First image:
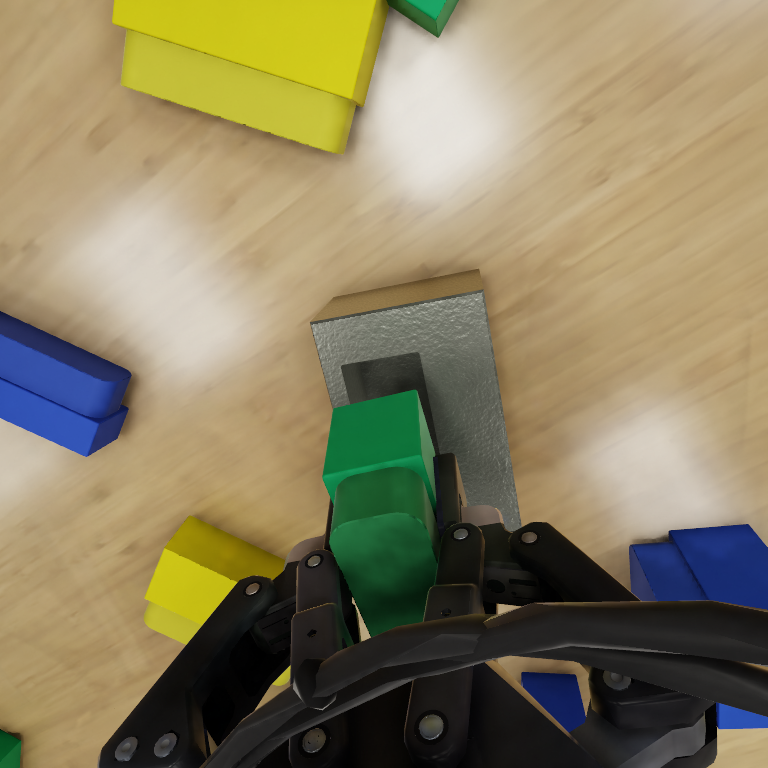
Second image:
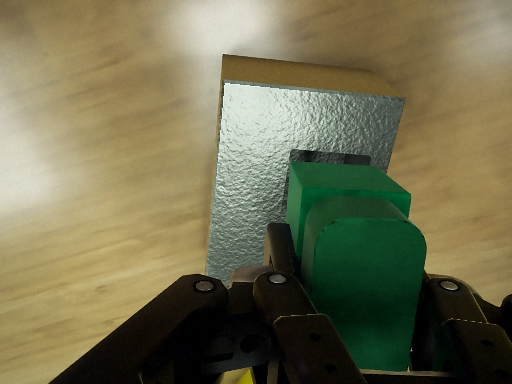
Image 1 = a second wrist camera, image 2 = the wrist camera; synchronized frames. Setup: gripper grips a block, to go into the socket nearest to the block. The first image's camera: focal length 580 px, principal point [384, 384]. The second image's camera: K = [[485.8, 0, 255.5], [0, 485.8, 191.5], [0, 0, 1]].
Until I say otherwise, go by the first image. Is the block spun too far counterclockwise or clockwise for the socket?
Counterclockwise
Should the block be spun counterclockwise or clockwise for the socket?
Clockwise
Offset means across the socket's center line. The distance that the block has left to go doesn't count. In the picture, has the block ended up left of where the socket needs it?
No
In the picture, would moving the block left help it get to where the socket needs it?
Yes
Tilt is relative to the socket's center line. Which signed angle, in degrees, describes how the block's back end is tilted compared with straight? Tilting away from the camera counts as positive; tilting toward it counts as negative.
+9°
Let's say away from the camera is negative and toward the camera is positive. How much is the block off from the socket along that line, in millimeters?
-2.9 mm
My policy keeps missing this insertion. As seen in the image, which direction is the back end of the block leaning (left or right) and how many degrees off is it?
Right, 8 degrees
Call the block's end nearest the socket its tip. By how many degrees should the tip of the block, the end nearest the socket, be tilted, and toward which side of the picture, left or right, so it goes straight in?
8° to the right
